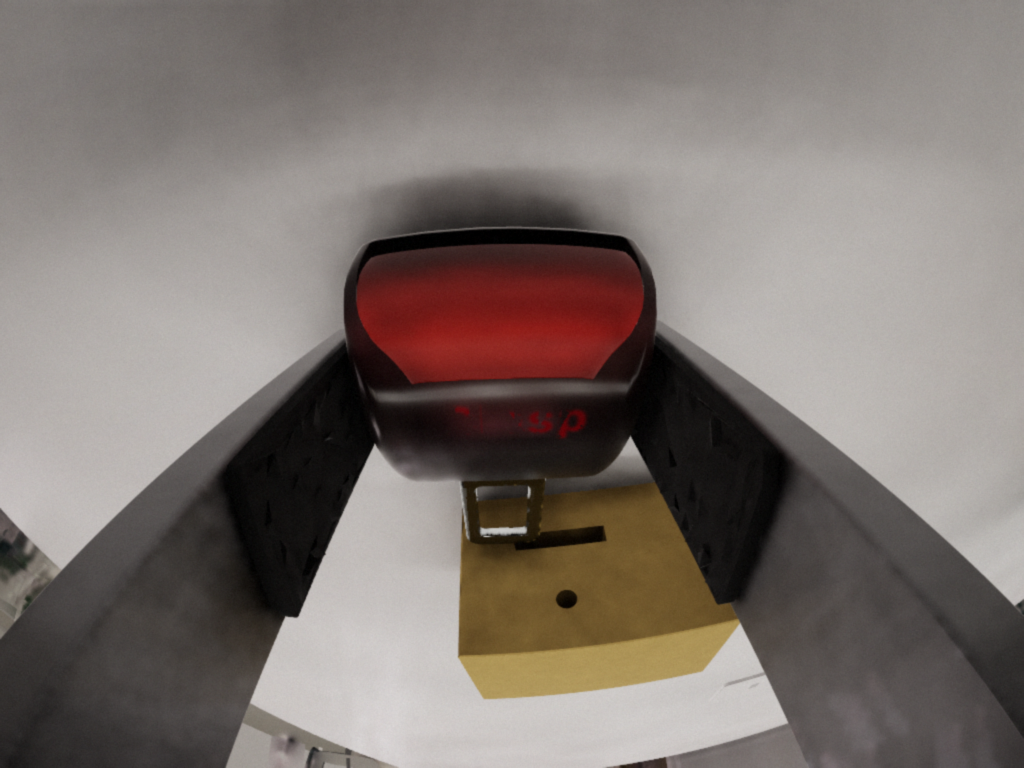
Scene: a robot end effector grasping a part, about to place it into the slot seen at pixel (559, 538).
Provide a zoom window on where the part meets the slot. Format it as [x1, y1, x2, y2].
[290, 270, 650, 630]
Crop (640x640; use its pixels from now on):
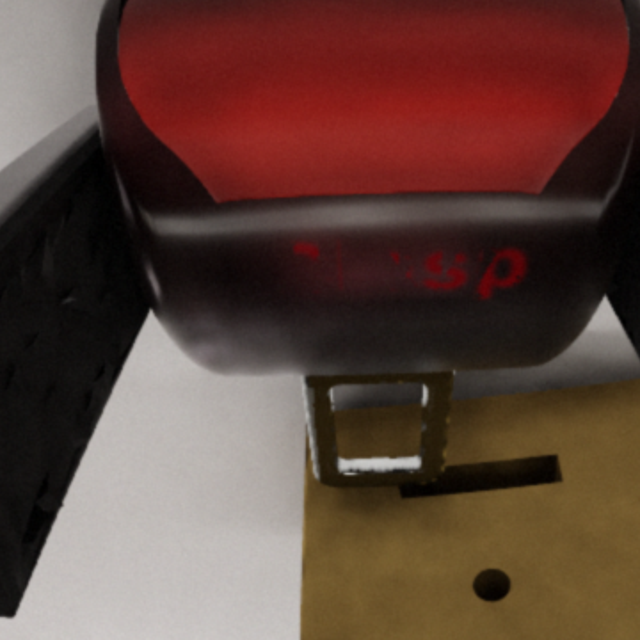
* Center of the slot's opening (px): [478, 477]
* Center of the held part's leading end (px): [379, 480]
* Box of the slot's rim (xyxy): [395, 454, 562, 497]
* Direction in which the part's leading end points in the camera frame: [-0.01, 0.75, 0.66]
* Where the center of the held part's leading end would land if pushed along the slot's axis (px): [380, 485]
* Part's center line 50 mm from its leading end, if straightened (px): [335, 247]

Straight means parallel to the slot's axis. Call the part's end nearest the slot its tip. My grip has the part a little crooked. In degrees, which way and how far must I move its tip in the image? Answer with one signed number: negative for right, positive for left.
-5.3°

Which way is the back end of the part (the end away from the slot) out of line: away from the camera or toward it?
Toward it

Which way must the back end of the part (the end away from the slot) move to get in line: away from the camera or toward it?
Away from the camera

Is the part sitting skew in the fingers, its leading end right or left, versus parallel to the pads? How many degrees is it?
Left, 0.7°
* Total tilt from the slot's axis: 6.6°
